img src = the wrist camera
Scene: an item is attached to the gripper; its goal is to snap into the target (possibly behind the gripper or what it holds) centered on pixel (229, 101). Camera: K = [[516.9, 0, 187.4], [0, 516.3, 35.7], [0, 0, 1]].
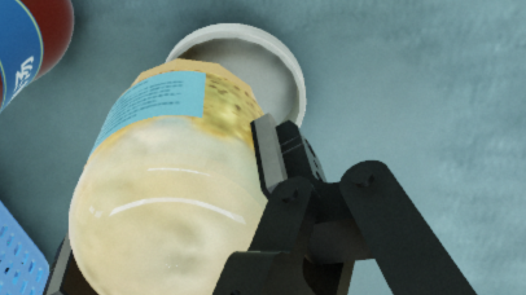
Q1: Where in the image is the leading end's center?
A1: [189, 127]
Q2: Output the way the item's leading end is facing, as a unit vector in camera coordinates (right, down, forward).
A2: [0.06, -0.32, 0.95]
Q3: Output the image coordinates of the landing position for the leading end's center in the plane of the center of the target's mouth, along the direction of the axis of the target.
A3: [198, 97]
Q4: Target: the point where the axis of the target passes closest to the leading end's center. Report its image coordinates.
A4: [224, 132]
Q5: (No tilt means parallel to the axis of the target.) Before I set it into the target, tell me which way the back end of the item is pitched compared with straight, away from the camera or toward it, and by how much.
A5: Toward the camera by 4°
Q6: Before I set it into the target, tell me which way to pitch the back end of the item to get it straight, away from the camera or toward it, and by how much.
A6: Away from the camera by 4°
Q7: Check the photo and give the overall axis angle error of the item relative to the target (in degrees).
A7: 6
